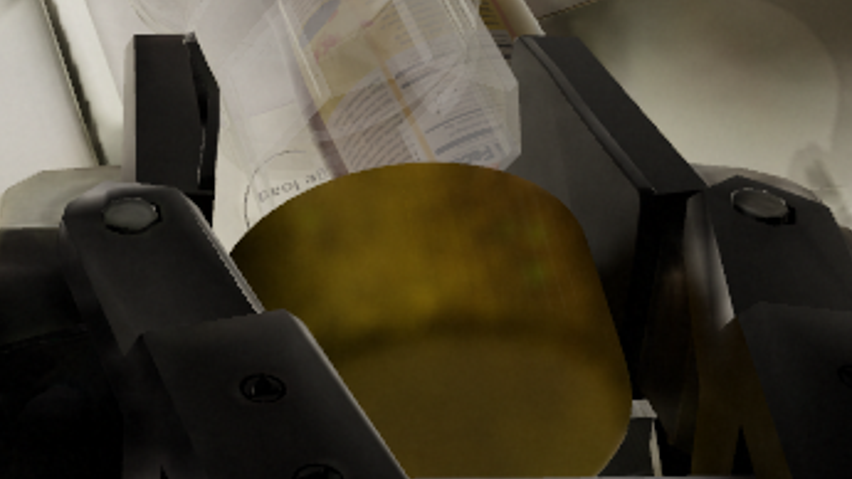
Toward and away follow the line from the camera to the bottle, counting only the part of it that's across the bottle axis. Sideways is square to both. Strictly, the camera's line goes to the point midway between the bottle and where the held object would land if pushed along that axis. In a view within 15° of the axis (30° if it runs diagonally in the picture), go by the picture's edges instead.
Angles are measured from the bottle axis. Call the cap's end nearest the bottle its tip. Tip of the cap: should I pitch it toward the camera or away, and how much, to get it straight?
Toward, 6°
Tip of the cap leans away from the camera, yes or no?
Yes
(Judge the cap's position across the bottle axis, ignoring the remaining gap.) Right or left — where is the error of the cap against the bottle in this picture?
Left
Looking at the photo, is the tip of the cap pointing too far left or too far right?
It's pointing too far right.
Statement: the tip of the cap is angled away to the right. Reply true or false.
true
